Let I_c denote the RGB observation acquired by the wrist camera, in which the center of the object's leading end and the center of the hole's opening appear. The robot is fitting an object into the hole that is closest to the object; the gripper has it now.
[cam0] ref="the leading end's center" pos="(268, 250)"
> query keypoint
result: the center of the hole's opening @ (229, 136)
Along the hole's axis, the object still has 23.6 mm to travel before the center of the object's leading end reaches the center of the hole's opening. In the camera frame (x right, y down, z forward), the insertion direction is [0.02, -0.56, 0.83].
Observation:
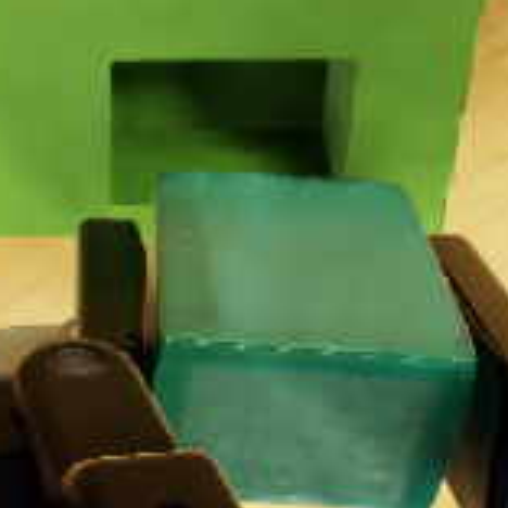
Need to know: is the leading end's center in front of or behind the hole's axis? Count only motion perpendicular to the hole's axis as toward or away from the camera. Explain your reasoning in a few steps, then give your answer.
Leading end at (268, 250), hole at (229, 136)
Gap along the axis ≈ 23.6 mm
Pushed straight in, it lands at (250, 144)
Its miss has a component of 11.5 px away from the viewer
Scale that way ≈ 5.48 px/mm
Offset = 11.5 / 5.48 = 2.1 mm
Answer: Behind
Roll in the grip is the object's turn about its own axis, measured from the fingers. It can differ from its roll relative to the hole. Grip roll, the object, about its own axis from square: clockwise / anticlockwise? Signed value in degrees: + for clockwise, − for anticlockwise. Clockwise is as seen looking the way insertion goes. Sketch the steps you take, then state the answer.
Across its leading end, its midline runs from (144, 241) to (392, 259)
Square in the fingers, that would run from (143, 244) to (393, 256)
So it's rolled about 2° clockwise
Answer: +2
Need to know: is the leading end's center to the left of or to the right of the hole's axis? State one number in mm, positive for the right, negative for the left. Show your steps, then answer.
Leading end at (268, 250), hole at (229, 136)
Gap along the axis ≈ 23.6 mm
Pushed straight in, it lands at (250, 144)
Its miss has a component of 19.3 px to the right
Scale that way ≈ 6.88 px/mm
Offset = 19.3 / 6.88 = 2.8 mm
Answer: +2.8
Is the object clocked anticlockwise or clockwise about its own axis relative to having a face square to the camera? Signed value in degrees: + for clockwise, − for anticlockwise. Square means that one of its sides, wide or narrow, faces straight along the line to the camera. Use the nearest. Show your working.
Across its leading end, its midline runs from (144, 241) to (392, 259)
Square to the camera, that would run from (145, 269) to (394, 230)
So it's rolled about 16° clockwise
Answer: +16
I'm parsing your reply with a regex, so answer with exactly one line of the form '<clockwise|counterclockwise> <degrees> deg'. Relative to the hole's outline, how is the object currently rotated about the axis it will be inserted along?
clockwise 5 deg
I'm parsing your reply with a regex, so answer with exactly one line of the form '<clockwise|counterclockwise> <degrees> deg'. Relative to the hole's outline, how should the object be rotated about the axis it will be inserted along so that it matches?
counterclockwise 5 deg
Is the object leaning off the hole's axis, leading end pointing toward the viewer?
No
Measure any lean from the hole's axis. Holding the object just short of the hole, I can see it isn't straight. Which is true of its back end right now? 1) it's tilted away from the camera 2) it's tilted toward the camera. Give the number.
2
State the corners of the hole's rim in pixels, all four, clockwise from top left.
(109, 59), (360, 58), (340, 206), (109, 207)
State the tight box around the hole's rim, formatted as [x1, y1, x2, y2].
[109, 58, 360, 207]
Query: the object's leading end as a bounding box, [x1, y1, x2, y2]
[135, 161, 411, 332]
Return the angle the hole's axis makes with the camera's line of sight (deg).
36 degrees
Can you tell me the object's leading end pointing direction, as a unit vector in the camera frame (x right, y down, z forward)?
[0.03, -0.50, 0.87]
